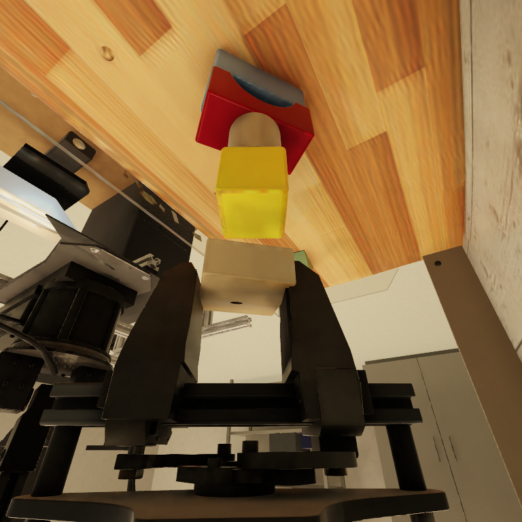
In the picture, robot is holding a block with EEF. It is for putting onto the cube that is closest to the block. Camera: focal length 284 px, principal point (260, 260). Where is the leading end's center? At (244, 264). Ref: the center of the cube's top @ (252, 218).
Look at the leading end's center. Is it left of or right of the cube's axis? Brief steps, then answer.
Leading end at (244, 264), cube at (252, 218)
Gap along the axis ≈ 24.0 mm
Pushed straight on, it lands at (246, 217)
Its miss has a component of 6.4 px left
Scale that way ≈ 2.35 px/mm
Offset = 6.4 / 2.35 = 2.7 mm
Final answer: Left
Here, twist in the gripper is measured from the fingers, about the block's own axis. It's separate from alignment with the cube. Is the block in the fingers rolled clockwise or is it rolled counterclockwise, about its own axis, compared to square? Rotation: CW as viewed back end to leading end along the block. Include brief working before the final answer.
Across its leading end, its midline runs from (204, 259) to (281, 268)
Square in the fingers, that would run from (204, 263) to (283, 264)
So it's rolled about 11° clockwise
Final answer: Clockwise
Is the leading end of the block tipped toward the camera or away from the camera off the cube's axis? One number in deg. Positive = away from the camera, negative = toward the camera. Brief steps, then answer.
If it were straight, the block would be seen about 56° from end-on
It's seen about 60° from end-on
Its back end leans 60 - 56 = 4° away from the camera, so its leading end points toward the camera
Final answer: -4
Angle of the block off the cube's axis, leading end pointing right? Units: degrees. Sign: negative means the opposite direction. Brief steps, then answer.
Leading end at (244, 264)
10 mm back along its center line: (243, 288)
If it were straight, that would be at (242, 287)
The difference has a component of 0.5 px right
At about 2.8 px/mm, that's 0.5 / 2.8 = 0.2 mm
Its back end leans asin(0.2 / 10) = 1° that way, so its leading end points left
Final answer: -1
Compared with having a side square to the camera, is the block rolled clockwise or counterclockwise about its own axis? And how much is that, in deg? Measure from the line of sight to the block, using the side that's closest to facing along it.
Clockwise, 9°
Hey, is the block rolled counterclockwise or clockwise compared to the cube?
Clockwise
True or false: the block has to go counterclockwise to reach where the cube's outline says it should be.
True.
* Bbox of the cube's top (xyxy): [215, 191, 288, 240]
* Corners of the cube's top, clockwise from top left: (215, 191), (288, 191), (282, 240), (223, 239)
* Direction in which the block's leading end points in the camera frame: [-0.01, -0.86, 0.52]
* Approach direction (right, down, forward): [0.01, -0.82, 0.58]
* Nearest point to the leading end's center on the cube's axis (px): (251, 264)
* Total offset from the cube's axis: 2.7 mm
